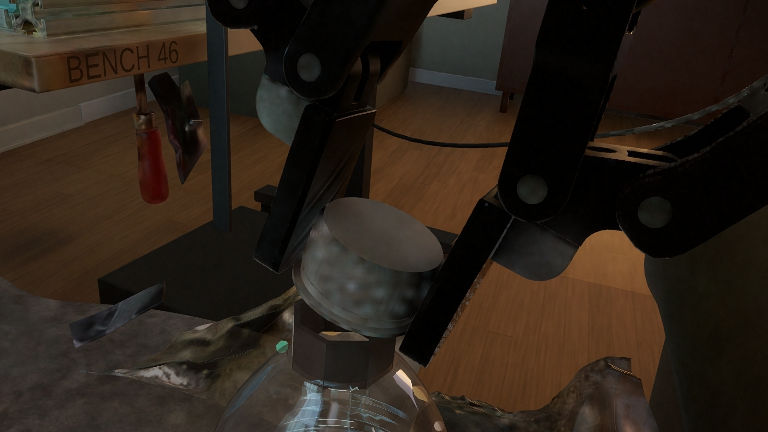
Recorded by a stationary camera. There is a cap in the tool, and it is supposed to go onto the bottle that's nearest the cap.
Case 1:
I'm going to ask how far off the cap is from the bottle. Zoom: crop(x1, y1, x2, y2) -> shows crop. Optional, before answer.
crop(210, 172, 470, 432)
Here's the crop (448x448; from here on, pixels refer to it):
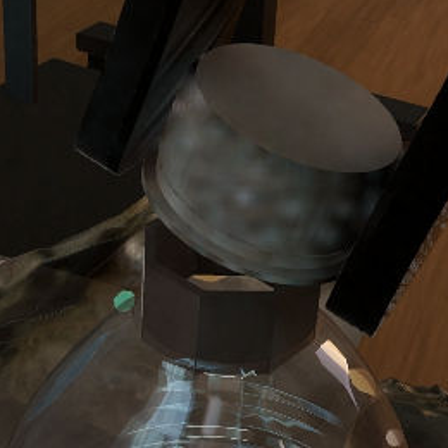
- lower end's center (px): [256, 203]
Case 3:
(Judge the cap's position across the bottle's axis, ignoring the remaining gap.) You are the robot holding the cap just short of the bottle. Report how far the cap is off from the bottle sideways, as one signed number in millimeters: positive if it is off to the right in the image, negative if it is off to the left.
+2.6 mm
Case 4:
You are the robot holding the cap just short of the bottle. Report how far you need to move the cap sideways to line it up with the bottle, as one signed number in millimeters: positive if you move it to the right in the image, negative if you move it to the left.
-2.6 mm
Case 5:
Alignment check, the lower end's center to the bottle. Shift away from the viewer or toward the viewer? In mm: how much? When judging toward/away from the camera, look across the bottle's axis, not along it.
away, 0.7 mm
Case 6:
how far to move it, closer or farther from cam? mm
farther, 0.7 mm
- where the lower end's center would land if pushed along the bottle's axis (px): [252, 249]
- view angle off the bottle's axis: 57 degrees
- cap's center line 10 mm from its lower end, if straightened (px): [263, 133]
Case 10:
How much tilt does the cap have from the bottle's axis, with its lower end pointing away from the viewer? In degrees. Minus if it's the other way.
4
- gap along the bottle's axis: 7.0 mm
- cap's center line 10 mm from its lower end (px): [284, 140]
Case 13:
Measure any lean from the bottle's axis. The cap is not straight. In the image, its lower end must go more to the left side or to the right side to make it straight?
right
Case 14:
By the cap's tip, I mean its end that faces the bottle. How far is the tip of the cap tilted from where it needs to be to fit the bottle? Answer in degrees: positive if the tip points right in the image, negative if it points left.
-15°
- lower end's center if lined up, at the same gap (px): [236, 198]
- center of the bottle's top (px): [232, 244]
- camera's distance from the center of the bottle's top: 14.5 cm
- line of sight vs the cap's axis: 57 degrees
